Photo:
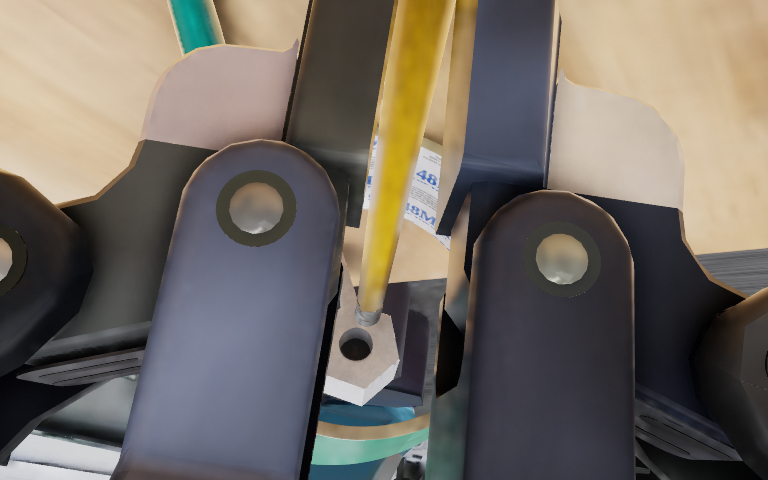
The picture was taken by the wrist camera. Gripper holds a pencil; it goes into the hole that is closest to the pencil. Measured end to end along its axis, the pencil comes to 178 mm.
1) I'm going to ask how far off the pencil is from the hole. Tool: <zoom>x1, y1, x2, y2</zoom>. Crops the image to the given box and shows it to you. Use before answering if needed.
<zoom>300, 260, 450, 410</zoom>
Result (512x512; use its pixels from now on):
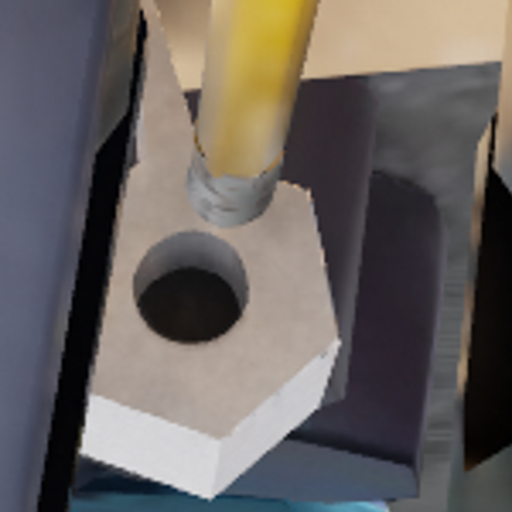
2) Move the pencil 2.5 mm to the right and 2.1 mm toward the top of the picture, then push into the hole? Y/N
No. That move goes the wrong way. Shift the pencil 2.5 mm to the left and 2.1 mm toward the top of the picture. Then push it straight in.
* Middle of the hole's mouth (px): (191, 287)
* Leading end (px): (230, 185)
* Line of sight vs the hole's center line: 14.1°
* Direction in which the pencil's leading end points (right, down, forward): [-0.07, 0.38, 0.92]
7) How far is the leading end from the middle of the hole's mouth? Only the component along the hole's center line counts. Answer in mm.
Hard to tell when looking along the axis: roughly 29 to 57 mm. A side view would help.
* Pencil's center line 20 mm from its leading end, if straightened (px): (239, 115)
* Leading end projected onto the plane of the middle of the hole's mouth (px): (215, 307)
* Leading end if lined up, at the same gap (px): (202, 161)
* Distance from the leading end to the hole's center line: 3.3 mm
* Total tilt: 1.0°
